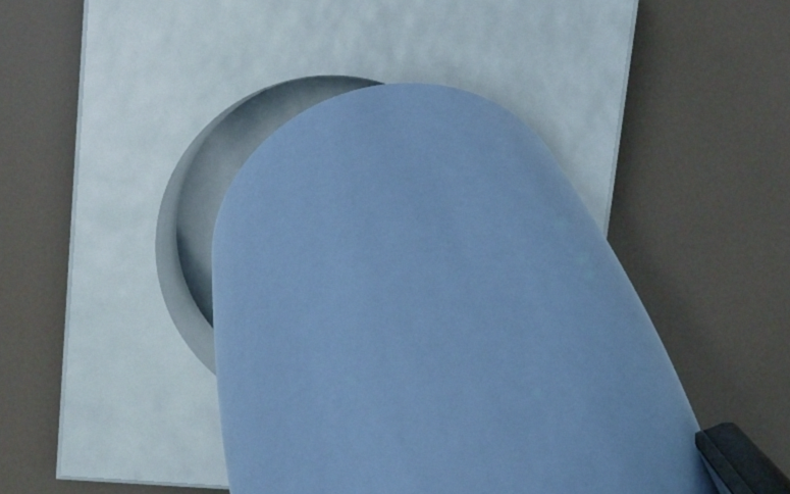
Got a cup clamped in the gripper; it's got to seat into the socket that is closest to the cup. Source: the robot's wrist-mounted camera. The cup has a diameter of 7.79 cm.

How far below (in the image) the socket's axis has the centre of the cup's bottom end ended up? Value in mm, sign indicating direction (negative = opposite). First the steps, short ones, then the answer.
Leading end at [398, 251], socket at [333, 250]
Gap along the axis ≈ 16.3 mm
Pushed straight in, it lands at [395, 236]
Its miss has a component of 13.1 px up in the image
Scale that way ≈ 4.2 px/mm
Offset = 13.1 / 4.2 = 3.1 mm
Answer: -3.1
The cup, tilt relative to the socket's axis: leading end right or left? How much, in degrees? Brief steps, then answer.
Leading end at [398, 251]
50 mm back along its center line: [448, 410]
If it were straight, that would be at [410, 317]
The difference has a component of 40.1 px right
At about 6.17 px/mm, that's 40.1 / 6.17 = 6.5 mm
Its tail end leans asin(6.5 / 50) = 7° that way, so its leading end points left
Answer: 7° left
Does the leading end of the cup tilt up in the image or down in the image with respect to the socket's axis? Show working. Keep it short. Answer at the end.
Leading end at [398, 251]
50 mm back along its center line: [448, 410]
If it were straight, that would be at [410, 317]
The difference has a component of 101.6 px down in the image
At about 5.97 px/mm, that's 101.6 / 5.97 = 17.0 mm
Its tail end leans asin(17.0 / 50) = 20° that way, so its leading end points up in the image
Answer: up
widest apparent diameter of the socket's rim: 351 px
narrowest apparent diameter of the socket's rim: 340 px
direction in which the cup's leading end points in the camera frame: [-0.21, -0.45, 0.87]
